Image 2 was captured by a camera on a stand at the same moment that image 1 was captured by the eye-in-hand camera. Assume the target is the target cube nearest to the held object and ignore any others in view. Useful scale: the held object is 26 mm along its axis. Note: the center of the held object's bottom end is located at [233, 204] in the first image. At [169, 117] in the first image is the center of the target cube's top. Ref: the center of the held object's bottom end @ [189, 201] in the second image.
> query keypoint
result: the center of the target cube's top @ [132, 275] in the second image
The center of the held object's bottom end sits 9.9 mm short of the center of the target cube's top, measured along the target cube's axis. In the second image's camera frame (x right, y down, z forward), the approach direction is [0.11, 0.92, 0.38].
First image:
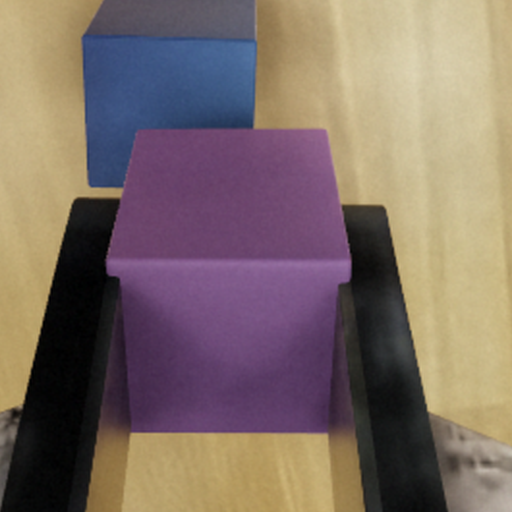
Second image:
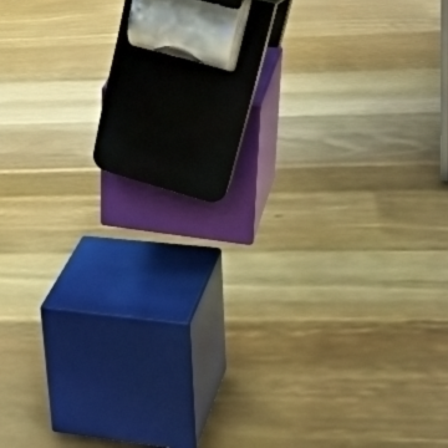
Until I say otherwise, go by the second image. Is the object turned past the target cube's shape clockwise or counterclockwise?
counterclockwise
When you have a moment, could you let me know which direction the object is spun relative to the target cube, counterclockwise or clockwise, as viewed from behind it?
Counterclockwise
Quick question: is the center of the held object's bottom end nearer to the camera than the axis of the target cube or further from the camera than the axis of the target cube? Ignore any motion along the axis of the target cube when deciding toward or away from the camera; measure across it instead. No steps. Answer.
Further
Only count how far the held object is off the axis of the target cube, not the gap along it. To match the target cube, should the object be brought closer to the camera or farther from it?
Closer
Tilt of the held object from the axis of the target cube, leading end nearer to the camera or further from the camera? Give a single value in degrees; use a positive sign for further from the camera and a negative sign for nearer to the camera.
1
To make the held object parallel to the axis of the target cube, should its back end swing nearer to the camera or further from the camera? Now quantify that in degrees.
1 degree further
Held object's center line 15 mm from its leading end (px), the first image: [231, 283]
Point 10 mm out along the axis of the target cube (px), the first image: [161, 151]
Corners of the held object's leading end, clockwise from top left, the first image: [136, 126], [327, 126], [321, 275], [147, 275]
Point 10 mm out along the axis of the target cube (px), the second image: [129, 224]
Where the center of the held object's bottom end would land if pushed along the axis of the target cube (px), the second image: [192, 251]
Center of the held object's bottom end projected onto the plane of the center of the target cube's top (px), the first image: [234, 167]
